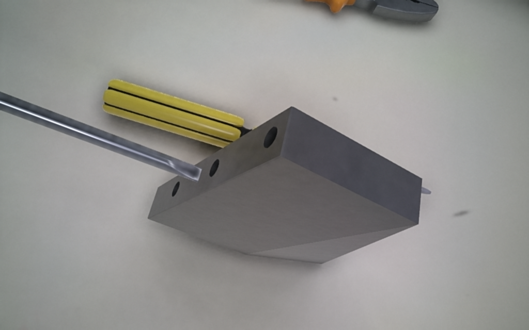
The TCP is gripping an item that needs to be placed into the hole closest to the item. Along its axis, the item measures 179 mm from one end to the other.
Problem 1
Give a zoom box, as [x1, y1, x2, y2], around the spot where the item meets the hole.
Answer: [120, 80, 260, 220]
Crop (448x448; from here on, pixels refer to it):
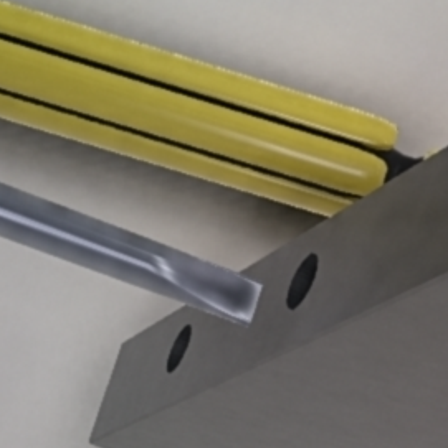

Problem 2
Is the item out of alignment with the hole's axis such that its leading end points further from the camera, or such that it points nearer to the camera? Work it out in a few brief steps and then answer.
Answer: Leading end at (255, 304)
20 mm back along its center line: (67, 234)
If it were straight, that would be at (73, 226)
The difference has a component of 3.9 px further from the camera
At about 1.87 px/mm, that's 3.9 / 1.87 = 2.1 mm
Its back end leans asin(2.1 / 20) = 6° that way, so its leading end points nearer to the camera
Answer: Nearer

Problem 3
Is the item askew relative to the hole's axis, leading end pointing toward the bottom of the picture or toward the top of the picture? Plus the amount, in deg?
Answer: Up, 3°

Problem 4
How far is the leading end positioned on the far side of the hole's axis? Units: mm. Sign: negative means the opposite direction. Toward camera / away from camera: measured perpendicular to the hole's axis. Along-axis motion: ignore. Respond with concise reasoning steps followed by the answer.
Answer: Leading end at (255, 304), hole at (302, 281)
Gap along the axis ≈ 4.9 mm
Pushed straight in, it lands at (296, 322)
Its miss has a component of 11.5 px nearer to the camera
Scale that way ≈ 3.14 px/mm
Offset = 11.5 / 3.14 = 3.7 mm
Answer: -3.7
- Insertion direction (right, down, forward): [0.82, 0.39, 0.42]
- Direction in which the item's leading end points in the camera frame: [0.88, 0.35, 0.32]
